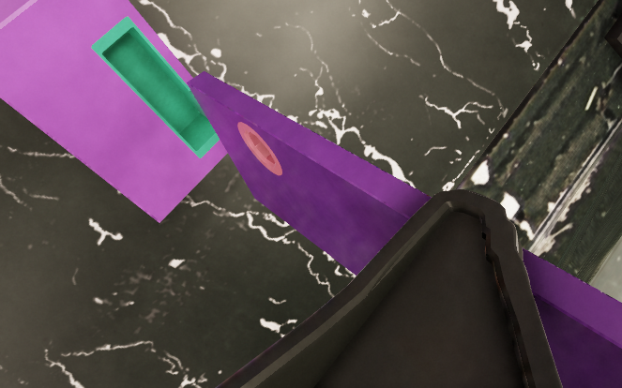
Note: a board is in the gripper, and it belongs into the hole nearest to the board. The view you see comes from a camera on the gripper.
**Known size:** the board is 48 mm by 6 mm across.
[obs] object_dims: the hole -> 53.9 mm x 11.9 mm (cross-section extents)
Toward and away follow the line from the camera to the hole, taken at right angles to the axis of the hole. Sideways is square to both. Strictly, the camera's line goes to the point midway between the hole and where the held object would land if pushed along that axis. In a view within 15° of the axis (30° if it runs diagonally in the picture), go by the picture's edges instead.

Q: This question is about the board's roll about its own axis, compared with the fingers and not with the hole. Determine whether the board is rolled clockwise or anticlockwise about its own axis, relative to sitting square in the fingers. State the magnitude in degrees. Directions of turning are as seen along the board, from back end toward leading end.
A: Clockwise, 1°
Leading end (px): [231, 138]
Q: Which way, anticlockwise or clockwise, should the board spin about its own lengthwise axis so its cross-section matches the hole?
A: Anticlockwise
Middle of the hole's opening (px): [167, 94]
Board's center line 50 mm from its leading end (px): [333, 208]
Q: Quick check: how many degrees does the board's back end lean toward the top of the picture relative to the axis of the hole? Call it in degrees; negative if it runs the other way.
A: 1
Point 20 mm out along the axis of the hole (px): [201, 118]
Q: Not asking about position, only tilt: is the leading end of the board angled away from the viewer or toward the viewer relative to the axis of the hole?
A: Away
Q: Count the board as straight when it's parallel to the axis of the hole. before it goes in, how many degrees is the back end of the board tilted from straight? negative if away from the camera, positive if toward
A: +8°
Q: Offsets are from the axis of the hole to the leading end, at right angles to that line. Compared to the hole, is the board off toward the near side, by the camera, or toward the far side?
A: Toward the far side, 2 mm.
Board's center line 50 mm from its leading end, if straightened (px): [346, 220]
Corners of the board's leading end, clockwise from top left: [185, 82], [203, 70], [269, 186], [254, 198]
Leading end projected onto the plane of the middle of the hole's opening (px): [171, 96]
